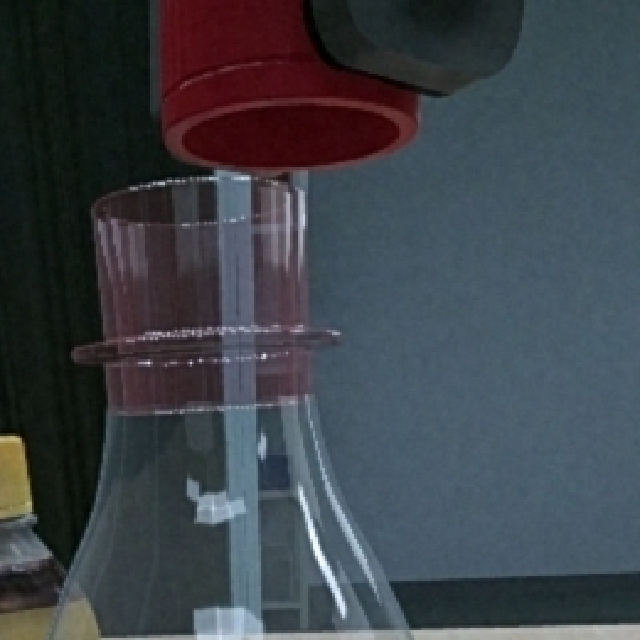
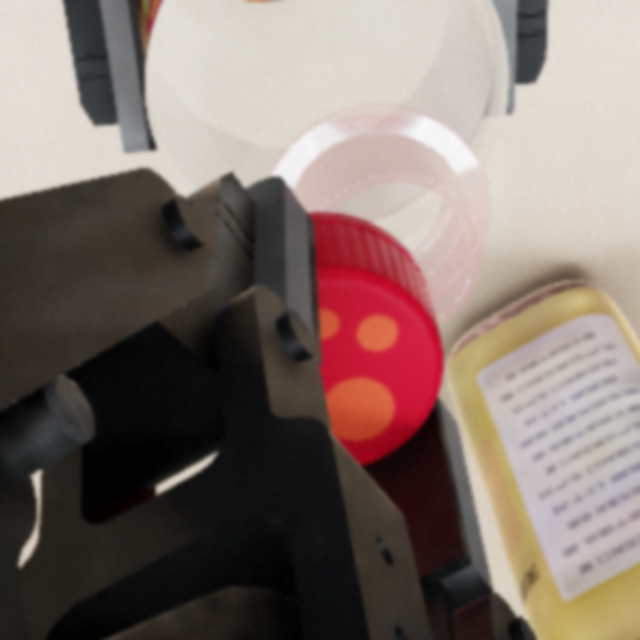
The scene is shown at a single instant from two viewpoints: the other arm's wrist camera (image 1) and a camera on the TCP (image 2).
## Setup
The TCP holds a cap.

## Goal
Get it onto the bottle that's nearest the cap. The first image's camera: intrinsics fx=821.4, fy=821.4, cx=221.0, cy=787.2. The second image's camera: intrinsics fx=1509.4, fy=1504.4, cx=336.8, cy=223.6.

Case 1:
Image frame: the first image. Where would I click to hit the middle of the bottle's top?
(198, 202)
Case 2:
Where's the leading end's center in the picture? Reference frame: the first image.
(289, 140)
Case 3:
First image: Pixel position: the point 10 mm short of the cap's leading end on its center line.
(291, 28)
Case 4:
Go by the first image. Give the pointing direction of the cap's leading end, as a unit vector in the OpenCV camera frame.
[0.02, 0.91, 0.42]
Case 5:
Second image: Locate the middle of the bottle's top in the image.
(392, 260)
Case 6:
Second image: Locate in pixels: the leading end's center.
(317, 314)
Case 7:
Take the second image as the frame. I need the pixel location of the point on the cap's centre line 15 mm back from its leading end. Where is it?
(325, 372)
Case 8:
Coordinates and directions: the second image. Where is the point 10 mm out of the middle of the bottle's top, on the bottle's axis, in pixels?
(403, 293)
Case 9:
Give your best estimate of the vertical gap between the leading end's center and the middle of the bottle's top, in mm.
6 mm
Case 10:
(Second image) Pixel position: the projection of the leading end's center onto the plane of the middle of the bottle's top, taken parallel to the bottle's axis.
(312, 293)
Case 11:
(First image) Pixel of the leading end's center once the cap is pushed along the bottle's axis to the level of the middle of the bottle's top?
(290, 204)
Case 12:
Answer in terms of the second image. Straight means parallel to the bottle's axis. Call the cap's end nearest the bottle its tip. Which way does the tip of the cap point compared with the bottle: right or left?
Right
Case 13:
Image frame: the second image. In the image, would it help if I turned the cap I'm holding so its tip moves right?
No
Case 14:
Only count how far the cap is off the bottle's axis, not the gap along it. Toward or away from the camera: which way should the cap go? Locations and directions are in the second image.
Toward the camera
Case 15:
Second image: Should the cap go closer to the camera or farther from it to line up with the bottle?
Closer
